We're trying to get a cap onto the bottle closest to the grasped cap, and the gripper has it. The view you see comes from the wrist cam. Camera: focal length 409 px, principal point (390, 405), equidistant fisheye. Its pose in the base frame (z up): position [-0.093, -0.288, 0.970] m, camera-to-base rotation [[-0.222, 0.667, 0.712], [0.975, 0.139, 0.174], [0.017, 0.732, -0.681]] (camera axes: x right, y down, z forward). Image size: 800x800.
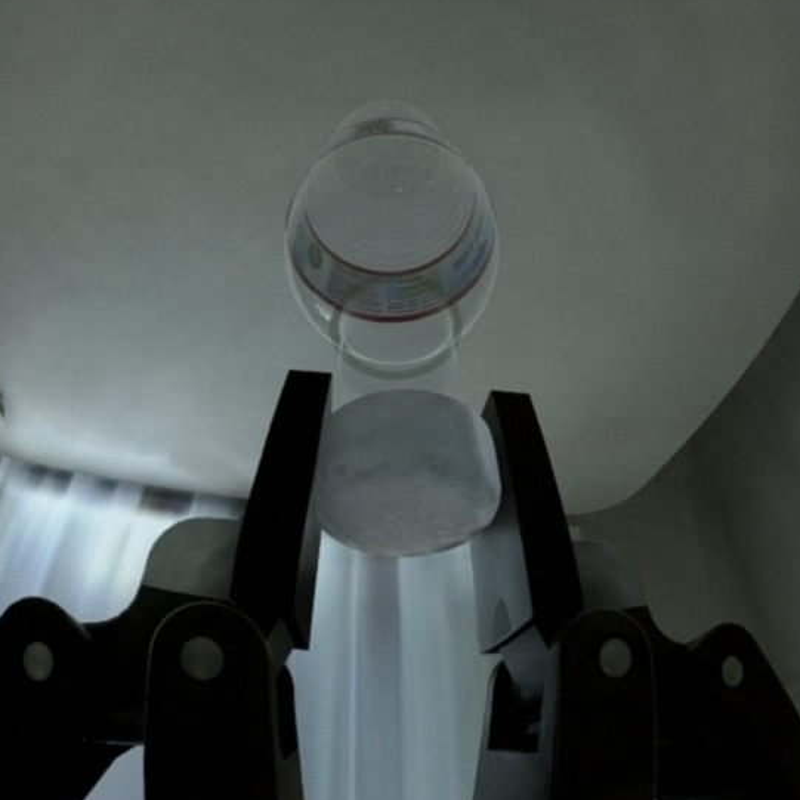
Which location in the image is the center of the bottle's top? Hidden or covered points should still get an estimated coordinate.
(397, 363)
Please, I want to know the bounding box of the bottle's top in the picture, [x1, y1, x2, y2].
[338, 314, 456, 404]
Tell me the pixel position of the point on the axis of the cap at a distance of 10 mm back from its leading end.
(404, 508)
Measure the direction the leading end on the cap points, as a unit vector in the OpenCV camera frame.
[0.00, -0.67, 0.74]
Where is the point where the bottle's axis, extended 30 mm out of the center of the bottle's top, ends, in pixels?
(403, 504)
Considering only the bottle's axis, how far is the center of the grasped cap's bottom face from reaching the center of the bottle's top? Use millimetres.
20.2 mm
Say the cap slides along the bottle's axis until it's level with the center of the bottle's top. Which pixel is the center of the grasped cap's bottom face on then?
(399, 369)
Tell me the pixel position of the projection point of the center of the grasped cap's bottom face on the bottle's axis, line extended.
(401, 449)
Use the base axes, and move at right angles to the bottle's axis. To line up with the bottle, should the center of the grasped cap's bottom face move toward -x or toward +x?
-x
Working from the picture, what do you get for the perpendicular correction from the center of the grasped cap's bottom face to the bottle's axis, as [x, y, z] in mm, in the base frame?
[-1.5, -0.7, 0.0]
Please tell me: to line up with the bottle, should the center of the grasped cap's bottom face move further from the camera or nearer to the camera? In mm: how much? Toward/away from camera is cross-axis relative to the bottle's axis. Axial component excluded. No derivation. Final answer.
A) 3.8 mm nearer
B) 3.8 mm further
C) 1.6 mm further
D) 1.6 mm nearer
D
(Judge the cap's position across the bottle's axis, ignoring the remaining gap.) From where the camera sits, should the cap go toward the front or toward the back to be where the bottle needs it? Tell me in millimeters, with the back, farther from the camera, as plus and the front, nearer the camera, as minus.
-1.6 mm
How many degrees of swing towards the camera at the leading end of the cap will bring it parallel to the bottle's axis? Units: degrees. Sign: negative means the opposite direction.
5
